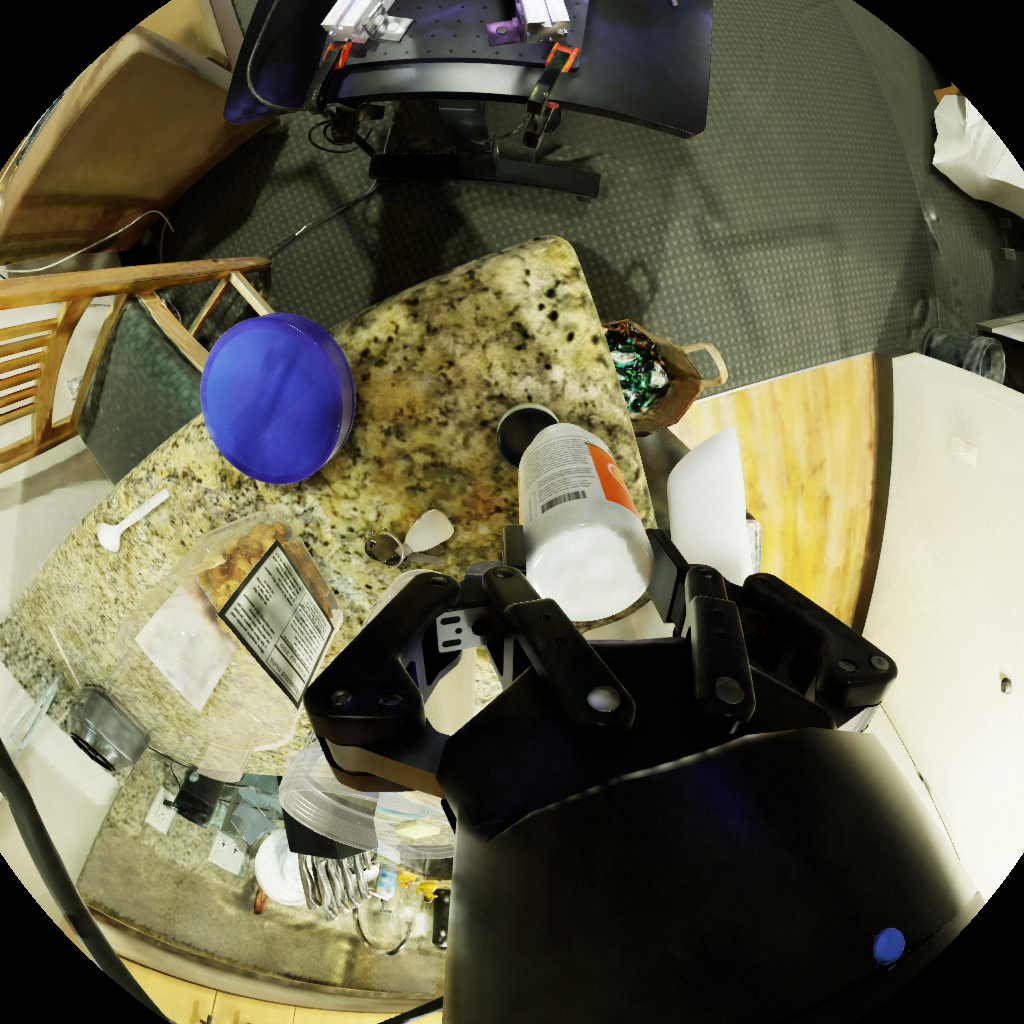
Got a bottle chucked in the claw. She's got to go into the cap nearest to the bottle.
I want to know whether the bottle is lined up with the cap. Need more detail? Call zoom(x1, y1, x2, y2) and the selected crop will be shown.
zoom(430, 330, 710, 610)
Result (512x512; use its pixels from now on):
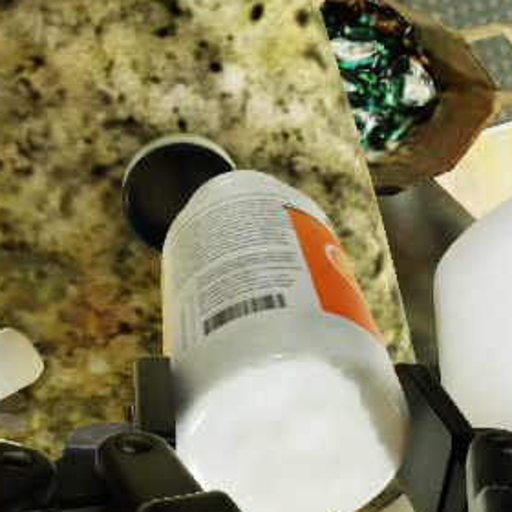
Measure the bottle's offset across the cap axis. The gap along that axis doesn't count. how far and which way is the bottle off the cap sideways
17.5 mm right
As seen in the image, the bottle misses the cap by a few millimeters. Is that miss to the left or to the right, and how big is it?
To the right, 17.5 mm
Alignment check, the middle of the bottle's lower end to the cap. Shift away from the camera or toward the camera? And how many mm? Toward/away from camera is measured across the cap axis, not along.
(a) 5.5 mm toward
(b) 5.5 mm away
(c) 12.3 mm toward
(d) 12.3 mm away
a
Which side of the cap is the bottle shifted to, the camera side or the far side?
The far side, 5.5 mm.
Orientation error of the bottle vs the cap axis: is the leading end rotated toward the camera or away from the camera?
Toward
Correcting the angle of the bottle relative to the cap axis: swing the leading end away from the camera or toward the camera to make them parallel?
Away
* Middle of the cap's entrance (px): (182, 201)
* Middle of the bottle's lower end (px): (242, 225)
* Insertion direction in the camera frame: [0.02, -0.48, 0.88]
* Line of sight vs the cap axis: 19 degrees
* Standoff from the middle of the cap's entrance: 15.8 mm
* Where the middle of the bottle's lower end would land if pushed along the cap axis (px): (237, 208)
